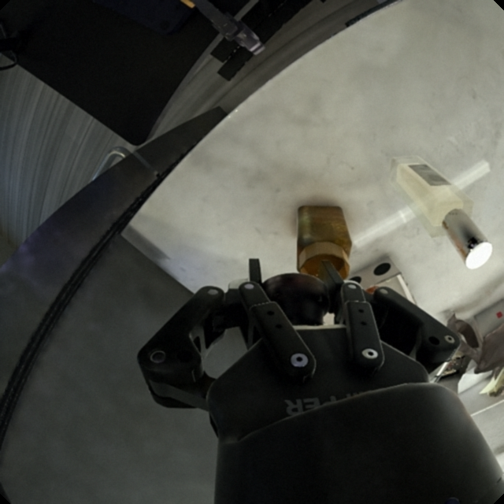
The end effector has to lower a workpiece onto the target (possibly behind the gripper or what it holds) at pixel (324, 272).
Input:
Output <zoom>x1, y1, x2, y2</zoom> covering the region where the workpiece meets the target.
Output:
<zoom>160, 190, 380, 410</zoom>
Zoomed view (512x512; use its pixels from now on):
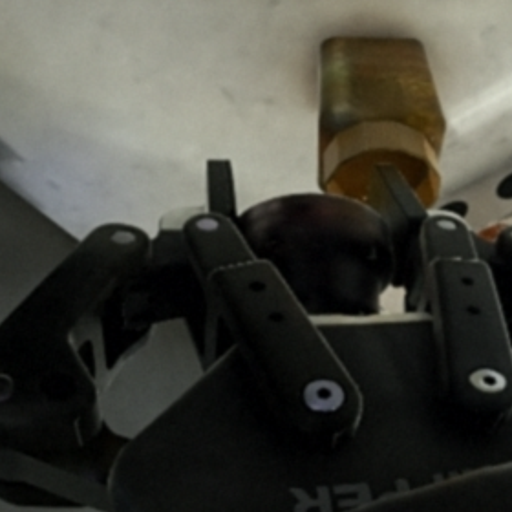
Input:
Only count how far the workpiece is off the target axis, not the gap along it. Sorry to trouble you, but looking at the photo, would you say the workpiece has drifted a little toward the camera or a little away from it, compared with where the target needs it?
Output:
toward
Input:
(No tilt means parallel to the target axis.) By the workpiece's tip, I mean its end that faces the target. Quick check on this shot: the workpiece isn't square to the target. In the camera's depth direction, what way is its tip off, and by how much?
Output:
Toward the camera, 4°
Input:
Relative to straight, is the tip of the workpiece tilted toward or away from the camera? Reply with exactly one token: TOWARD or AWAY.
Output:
TOWARD
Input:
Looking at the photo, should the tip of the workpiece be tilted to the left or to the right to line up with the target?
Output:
To the right.
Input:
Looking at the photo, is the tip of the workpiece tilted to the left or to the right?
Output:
To the left.
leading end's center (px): (306, 238)
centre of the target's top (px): (382, 192)
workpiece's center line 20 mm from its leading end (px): (309, 300)
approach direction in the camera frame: [0.13, -0.65, 0.75]
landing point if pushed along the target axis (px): (307, 174)
